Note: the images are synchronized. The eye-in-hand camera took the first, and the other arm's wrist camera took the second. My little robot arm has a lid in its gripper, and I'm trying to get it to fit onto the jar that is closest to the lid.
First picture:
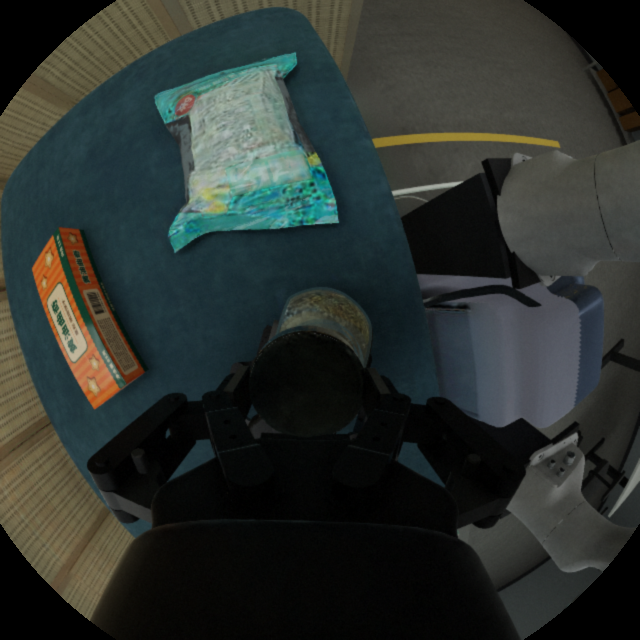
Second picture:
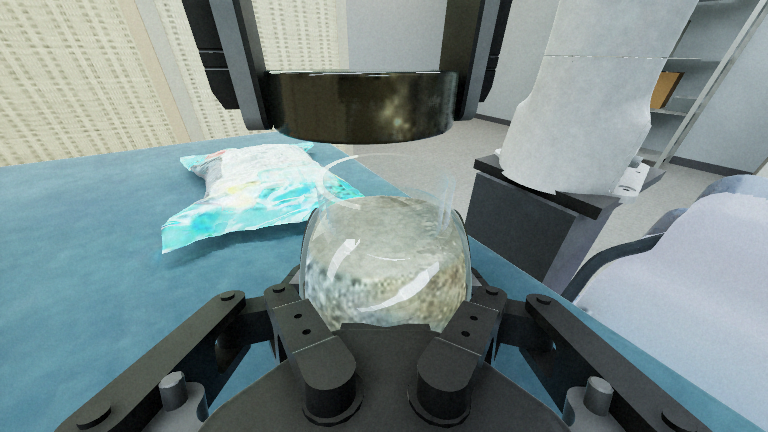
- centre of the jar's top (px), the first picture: (320, 366)
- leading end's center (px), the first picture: (307, 378)
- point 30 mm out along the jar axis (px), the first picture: (322, 384)
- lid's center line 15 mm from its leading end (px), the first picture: (307, 388)
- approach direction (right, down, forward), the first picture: [-0.03, -0.18, 0.98]
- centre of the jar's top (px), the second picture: (385, 175)
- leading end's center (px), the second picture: (365, 122)
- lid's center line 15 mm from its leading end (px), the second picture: (363, 77)
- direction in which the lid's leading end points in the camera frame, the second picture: [0.00, 0.86, 0.51]
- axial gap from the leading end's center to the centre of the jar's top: 22.7 mm
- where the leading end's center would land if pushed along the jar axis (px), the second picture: (366, 177)
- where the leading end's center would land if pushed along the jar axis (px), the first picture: (308, 365)
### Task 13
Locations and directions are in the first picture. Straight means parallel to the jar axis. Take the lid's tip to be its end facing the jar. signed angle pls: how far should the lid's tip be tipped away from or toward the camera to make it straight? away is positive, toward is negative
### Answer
-2°
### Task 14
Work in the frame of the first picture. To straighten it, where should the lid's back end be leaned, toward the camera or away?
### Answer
It should be leaned away from the camera.
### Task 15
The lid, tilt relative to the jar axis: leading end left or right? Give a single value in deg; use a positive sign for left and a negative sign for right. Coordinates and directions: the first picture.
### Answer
0
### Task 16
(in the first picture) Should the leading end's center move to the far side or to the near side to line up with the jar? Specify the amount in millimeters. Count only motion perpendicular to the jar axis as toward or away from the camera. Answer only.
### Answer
far side, 0.8 mm
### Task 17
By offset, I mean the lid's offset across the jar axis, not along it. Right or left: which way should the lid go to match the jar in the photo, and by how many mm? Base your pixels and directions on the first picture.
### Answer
Right, 8.3 mm
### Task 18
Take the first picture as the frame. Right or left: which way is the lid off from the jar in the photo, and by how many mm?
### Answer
Left, 8.3 mm
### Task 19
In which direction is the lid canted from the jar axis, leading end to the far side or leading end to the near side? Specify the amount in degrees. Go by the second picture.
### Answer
near side, 2°
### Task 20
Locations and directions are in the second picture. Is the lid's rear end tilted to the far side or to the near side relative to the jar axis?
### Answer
far side
